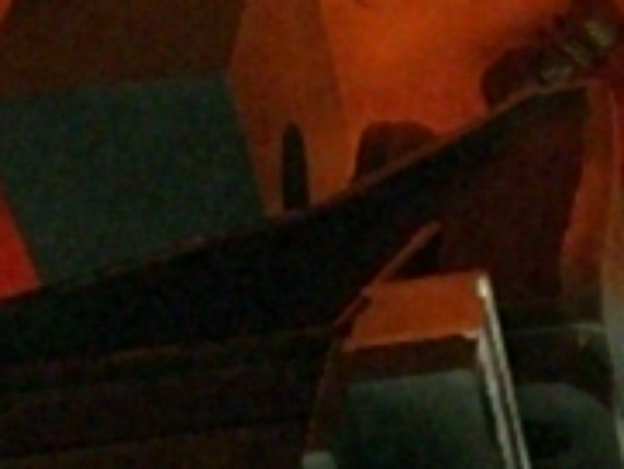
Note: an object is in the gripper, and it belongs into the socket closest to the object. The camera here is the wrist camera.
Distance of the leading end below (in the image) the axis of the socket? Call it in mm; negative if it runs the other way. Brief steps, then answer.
Leading end at (376, 178), socket at (295, 183)
Gap along the axis ≈ 12.1 mm
Pushed straight in, it lands at (295, 186)
Its miss has a component of 3.6 px down in the image
Scale that way ≈ 7.01 px/mm
Offset = 3.6 / 7.01 = 0.5 mm
Answer: 0.5
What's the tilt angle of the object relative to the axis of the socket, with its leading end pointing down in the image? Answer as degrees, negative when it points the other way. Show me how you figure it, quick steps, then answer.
Leading end at (376, 178)
10 mm back along its center line: (439, 176)
If it were straight, that would be at (443, 172)
The difference has a component of 3.6 px down in the image
At about 7.1 px/mm, that's 3.6 / 7.1 = 0.5 mm
Its back end leans asin(0.5 / 10) = 3° that way, so its leading end points up in the image
Answer: -3
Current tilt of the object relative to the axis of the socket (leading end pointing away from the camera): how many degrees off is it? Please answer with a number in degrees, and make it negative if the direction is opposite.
14
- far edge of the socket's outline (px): (308, 181)
